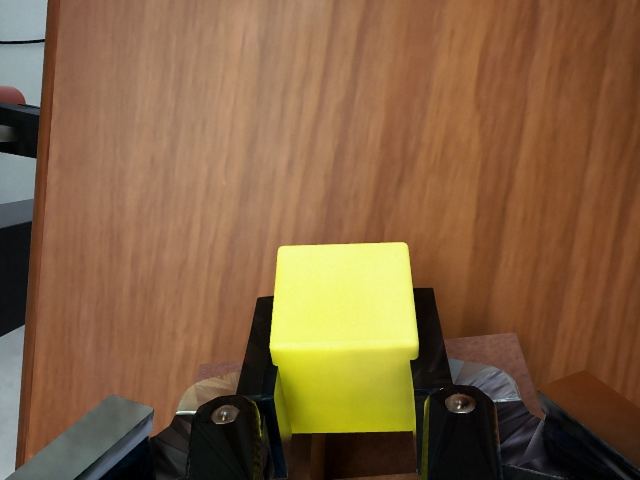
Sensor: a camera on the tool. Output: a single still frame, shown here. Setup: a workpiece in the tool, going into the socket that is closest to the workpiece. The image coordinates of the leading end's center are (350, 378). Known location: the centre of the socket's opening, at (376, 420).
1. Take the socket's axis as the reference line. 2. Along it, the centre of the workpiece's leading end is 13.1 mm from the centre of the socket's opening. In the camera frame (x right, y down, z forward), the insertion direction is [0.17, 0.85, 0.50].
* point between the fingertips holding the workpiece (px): (347, 325)
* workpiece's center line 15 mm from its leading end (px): (347, 335)
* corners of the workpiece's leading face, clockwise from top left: (292, 331), (407, 328), (417, 434), (284, 435)
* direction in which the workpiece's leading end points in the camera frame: [0.06, 0.76, 0.65]
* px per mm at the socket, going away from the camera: 3.1
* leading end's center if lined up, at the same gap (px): (369, 380)
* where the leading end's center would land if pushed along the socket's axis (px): (357, 419)
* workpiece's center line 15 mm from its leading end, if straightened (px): (340, 328)
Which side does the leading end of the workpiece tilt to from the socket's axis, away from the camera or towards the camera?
away
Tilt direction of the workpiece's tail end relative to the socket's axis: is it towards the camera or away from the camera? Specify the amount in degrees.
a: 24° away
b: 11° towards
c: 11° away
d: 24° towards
b
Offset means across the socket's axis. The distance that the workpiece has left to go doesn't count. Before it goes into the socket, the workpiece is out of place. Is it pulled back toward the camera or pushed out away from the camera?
Pushed out
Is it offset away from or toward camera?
Away
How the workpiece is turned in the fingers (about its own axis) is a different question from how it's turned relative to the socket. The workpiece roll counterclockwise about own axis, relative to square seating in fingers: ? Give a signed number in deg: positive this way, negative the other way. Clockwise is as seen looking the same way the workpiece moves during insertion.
0
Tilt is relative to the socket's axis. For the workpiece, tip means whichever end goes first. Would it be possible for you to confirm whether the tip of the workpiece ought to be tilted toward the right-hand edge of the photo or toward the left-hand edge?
It ought to be tilted toward the right-hand edge.
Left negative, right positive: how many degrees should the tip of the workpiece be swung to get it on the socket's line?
5°
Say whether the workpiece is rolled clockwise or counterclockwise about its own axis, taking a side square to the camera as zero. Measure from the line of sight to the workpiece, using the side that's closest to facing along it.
clockwise
